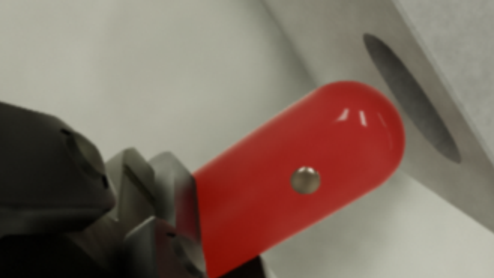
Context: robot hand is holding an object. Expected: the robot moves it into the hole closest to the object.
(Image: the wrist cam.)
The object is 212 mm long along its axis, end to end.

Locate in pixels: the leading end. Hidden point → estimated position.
(396, 108)
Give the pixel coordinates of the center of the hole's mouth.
(411, 99)
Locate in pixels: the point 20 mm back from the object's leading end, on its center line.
(285, 176)
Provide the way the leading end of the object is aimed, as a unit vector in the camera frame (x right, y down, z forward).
[0.79, -0.50, -0.35]
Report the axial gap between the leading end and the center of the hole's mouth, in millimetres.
2.6
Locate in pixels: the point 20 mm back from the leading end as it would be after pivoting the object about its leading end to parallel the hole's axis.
(289, 187)
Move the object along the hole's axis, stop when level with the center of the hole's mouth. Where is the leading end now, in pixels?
(410, 98)
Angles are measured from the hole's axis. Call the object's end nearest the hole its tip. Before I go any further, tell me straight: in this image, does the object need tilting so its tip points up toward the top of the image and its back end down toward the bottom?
Yes
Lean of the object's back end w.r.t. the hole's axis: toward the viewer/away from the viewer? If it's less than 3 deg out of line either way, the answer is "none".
Away
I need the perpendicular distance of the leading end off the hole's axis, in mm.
0.5
